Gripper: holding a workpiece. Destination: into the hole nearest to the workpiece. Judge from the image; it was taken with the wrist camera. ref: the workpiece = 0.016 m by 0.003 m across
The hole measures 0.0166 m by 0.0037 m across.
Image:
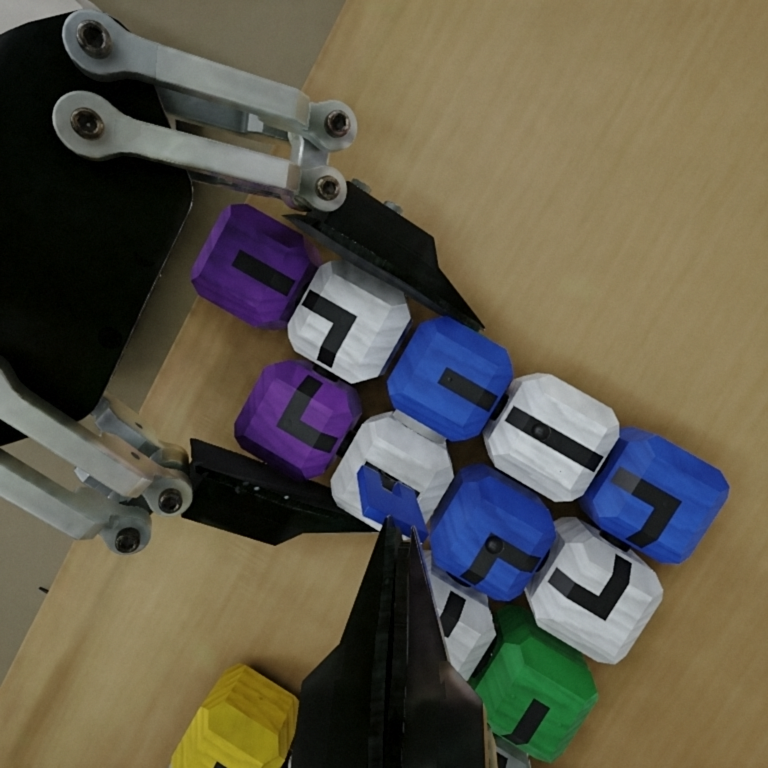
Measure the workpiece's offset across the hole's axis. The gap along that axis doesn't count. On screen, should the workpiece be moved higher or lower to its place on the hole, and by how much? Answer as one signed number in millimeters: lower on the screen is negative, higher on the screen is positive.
-2.5 mm
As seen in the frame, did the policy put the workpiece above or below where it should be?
Above
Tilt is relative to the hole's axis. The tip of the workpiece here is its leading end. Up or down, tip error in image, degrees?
Up 16°
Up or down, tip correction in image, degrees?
Down 16°
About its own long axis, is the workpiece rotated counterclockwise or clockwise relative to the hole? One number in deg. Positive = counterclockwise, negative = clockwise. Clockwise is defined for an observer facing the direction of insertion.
-1
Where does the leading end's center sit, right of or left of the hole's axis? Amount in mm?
1.0 mm left
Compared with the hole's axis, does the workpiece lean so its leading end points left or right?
left
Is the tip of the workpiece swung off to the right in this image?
No.
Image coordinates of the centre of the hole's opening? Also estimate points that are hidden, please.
(389, 482)
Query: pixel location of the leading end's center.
(384, 477)
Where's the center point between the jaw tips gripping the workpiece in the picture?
(402, 516)
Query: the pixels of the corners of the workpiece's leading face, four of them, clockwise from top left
(361, 461), (410, 486), (406, 492), (357, 468)
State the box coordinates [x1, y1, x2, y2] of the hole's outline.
[359, 460, 420, 505]
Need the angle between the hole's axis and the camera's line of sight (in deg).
14
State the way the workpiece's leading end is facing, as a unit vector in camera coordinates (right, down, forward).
[-0.12, -0.31, 0.94]
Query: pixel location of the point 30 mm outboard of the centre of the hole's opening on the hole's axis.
(377, 515)
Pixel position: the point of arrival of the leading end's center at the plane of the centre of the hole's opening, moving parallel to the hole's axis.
(386, 473)
